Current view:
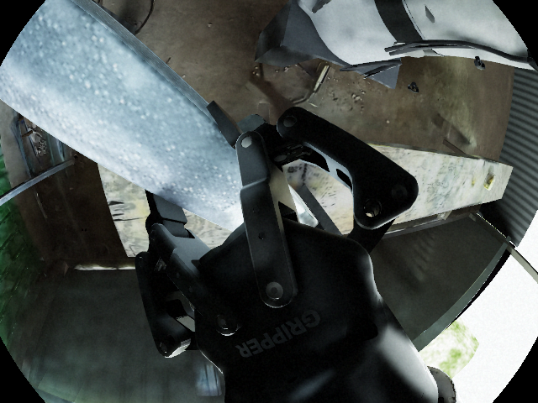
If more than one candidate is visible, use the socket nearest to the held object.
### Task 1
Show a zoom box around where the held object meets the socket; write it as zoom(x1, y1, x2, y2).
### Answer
zoom(100, 20, 380, 300)
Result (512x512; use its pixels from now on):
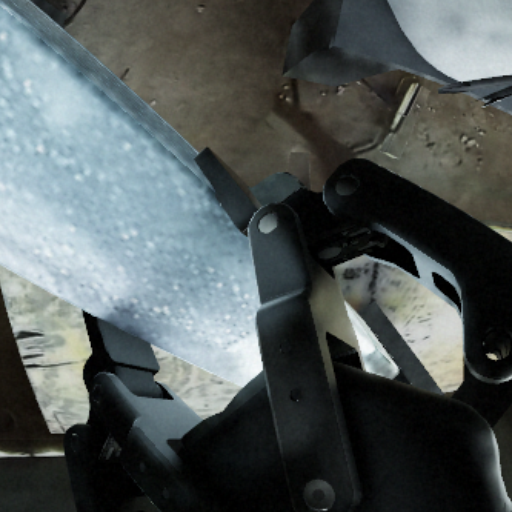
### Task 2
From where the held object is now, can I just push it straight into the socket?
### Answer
No. Swing the held object's back end 6.1° right, pivoting on its leading end. Then slide it straight in.
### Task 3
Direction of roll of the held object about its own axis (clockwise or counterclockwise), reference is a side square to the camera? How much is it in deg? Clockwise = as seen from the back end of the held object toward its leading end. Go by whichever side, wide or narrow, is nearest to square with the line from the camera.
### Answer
Clockwise, 18.9°
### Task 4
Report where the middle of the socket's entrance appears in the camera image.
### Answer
(359, 381)
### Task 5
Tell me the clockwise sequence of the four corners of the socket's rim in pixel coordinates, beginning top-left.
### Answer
(309, 375), (373, 330), (413, 387), (343, 435)
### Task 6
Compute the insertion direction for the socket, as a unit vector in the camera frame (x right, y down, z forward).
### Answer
[0.41, 0.39, 0.83]
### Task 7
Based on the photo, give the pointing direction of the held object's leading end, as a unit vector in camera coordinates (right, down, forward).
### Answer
[0.50, 0.39, 0.77]
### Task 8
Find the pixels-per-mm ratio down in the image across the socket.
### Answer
1.4
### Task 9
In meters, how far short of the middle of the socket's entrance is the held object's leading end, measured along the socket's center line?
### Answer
Can't tell exactly at this size: roughly 0.0100 to 0.0370 m. A closer look would settle it.
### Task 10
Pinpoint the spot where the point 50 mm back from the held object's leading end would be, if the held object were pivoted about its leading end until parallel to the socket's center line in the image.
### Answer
(313, 338)
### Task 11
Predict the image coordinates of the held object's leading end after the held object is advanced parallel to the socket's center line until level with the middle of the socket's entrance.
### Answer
(358, 380)
